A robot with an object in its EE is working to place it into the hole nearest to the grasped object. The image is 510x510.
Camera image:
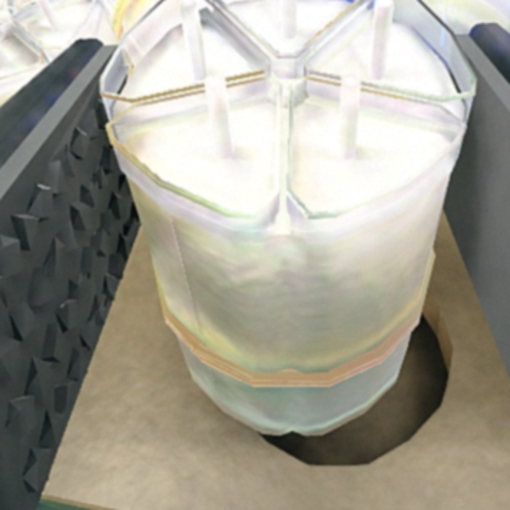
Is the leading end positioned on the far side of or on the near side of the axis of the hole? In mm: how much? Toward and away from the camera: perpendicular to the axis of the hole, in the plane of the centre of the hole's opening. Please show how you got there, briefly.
Leading end at (294, 328), hole at (335, 344)
Gap along the axis ≈ 3.3 mm
Pushed straight in, it lands at (297, 334)
Its miss has a component of 20.7 px to the far side
Scale that way ≈ 5.49 px/mm
Offset = 20.7 / 5.49 = 3.8 mm
So: far side, 3.8 mm
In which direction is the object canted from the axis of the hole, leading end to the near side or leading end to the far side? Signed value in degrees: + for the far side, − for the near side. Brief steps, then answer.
Leading end at (294, 328)
50 mm back along its center line: (288, 127)
If it were straight, that would be at (236, 165)
The difference has a component of 25.3 px to the far side
At about 6.86 px/mm, that's 25.3 / 6.86 = 3.7 mm
Its tail end leans asin(3.7 / 50) = 4° that way, so its leading end points to the near side
So: -4
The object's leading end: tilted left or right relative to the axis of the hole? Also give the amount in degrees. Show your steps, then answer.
Leading end at (294, 328)
50 mm back along its center line: (288, 127)
If it were straight, that would be at (236, 165)
The difference has a component of 60.7 px right
At about 8.65 px/mm, that's 60.7 / 8.65 = 7.0 mm
Its tail end leans asin(7.0 / 50) = 8° that way, so its leading end points left
So: left, 8°
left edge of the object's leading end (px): (185, 354)
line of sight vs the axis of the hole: 20°
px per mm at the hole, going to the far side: 5.6
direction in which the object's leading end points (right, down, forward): [0.03, 0.65, 0.76]
